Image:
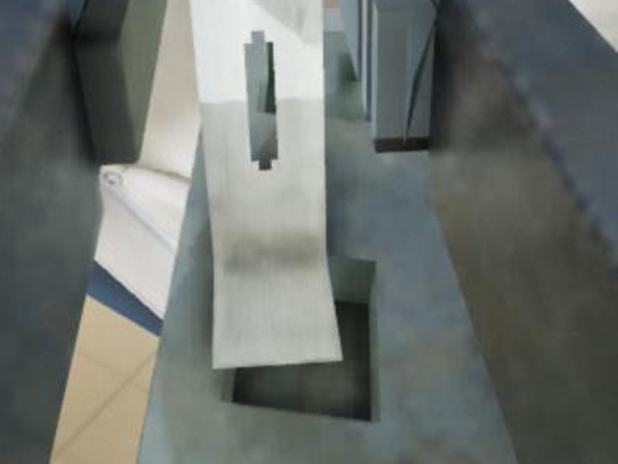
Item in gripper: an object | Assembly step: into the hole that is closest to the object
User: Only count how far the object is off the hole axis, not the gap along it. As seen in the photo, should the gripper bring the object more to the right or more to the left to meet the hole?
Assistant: It should bring it more to the right.
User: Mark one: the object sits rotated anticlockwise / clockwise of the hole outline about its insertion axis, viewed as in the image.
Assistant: anticlockwise
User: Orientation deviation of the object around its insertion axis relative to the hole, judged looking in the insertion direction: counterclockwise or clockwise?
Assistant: counterclockwise
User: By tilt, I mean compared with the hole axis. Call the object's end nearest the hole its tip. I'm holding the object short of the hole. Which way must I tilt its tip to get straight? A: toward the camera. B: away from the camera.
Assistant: B
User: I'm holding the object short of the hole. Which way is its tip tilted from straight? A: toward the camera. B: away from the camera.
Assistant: A
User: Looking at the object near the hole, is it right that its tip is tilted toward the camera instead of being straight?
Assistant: Yes
